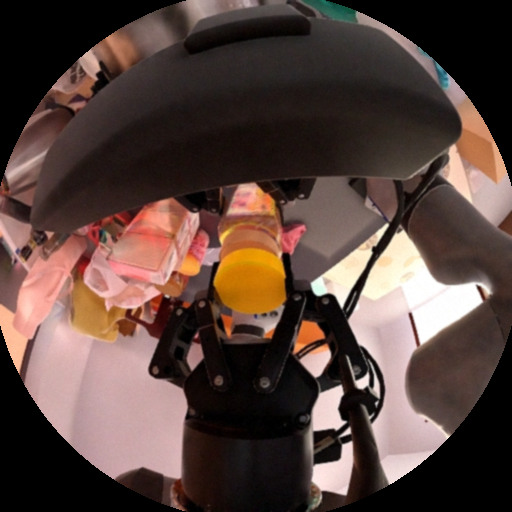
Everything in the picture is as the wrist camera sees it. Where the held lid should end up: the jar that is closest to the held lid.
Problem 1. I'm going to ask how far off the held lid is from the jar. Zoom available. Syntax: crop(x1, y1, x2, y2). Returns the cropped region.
crop(180, 170, 320, 310)
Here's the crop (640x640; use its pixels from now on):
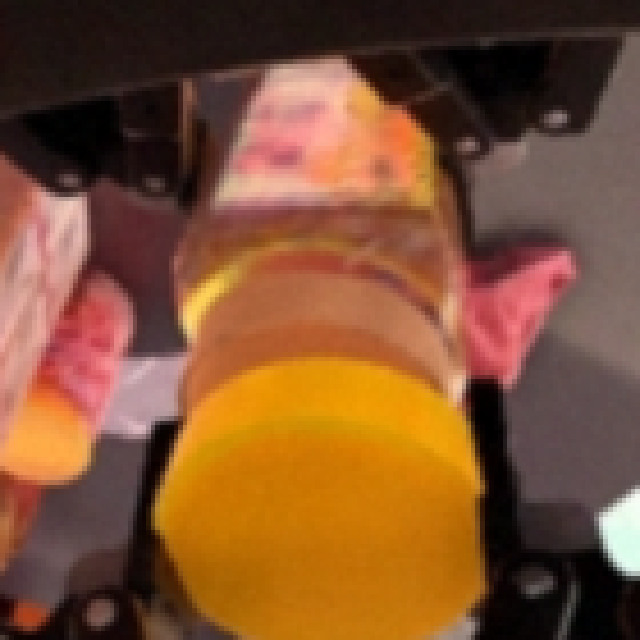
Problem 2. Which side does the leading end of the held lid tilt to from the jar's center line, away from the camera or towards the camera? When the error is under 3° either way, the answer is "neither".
away
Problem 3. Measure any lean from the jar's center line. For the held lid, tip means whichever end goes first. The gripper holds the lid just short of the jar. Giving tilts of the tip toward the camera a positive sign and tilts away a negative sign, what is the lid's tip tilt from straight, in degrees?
-13°
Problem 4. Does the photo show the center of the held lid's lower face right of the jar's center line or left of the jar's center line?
right
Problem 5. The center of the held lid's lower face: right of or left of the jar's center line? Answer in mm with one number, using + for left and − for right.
-5
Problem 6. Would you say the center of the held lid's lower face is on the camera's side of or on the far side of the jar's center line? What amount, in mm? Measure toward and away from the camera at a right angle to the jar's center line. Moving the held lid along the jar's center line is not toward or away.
camera's side, 1 mm
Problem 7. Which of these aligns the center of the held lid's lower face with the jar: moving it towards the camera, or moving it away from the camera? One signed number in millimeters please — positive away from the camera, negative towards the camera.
1
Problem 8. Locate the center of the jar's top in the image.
(313,421)
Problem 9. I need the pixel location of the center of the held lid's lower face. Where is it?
(330,494)
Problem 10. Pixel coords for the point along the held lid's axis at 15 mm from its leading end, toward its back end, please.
(324,553)
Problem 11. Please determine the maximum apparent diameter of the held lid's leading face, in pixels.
321 px
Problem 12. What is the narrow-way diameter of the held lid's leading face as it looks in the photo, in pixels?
240 px
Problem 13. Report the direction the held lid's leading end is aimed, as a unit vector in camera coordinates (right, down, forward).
[0.06, -0.57, 0.82]
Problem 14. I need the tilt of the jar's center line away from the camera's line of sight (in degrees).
51°
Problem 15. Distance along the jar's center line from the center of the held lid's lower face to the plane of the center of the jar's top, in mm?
17 mm
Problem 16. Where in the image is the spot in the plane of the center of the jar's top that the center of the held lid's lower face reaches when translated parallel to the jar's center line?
(338,421)
